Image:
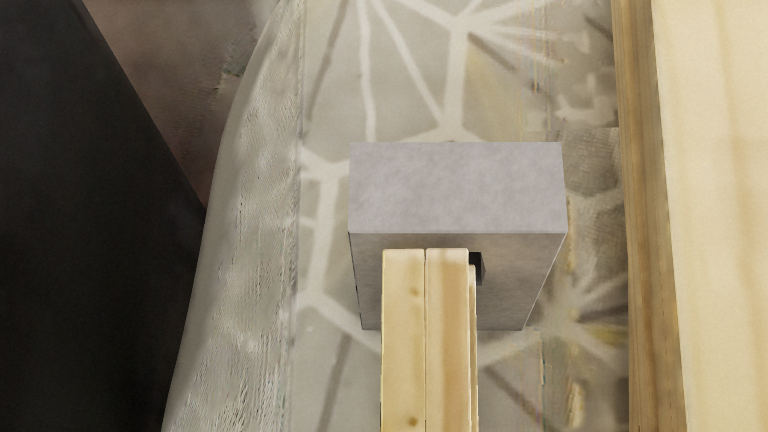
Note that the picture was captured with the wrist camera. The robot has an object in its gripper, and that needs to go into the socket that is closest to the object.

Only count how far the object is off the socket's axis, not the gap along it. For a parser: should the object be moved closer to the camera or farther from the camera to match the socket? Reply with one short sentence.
It should be moved farther from the camera.
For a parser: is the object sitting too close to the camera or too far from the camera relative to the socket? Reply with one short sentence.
It is too close to the camera.
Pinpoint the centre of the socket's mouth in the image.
(437, 269)
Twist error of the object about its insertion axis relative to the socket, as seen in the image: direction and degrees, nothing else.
counterclockwise 2.8°
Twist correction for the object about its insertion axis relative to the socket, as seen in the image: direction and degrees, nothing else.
clockwise 2.8°
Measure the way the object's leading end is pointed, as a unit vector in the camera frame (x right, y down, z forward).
[0.01, -0.92, 0.39]
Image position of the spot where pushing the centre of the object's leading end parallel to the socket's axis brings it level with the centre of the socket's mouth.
(430, 254)
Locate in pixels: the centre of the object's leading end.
(430, 263)
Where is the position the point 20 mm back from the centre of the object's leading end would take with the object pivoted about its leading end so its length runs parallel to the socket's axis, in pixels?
(431, 330)
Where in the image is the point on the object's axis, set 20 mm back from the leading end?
(430, 331)
